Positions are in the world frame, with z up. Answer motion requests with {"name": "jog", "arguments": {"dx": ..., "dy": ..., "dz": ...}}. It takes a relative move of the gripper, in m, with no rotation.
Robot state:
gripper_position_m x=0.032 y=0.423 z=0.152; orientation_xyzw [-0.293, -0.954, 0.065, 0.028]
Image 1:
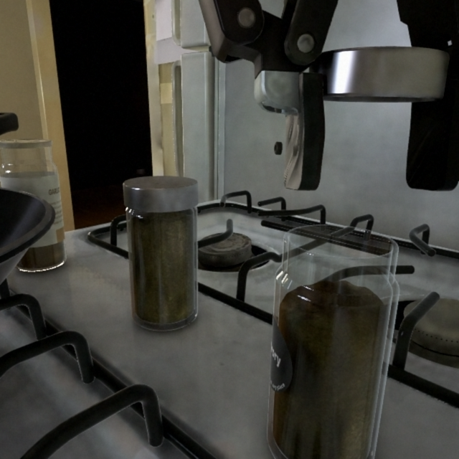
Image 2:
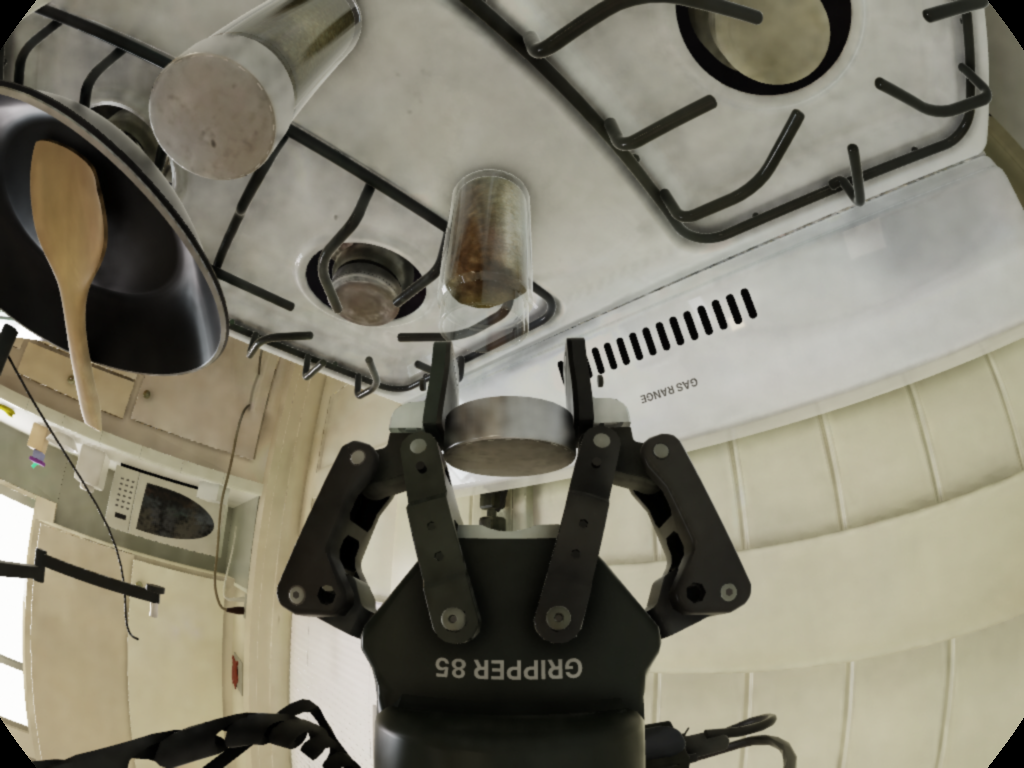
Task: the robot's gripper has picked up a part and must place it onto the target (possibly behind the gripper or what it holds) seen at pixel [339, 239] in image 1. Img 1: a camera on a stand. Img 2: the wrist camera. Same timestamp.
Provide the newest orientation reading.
[-0.293, -0.954, 0.065, 0.028]

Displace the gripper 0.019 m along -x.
{"name": "jog", "arguments": {"dx": -0.019, "dy": 0.000, "dz": 0.000}}
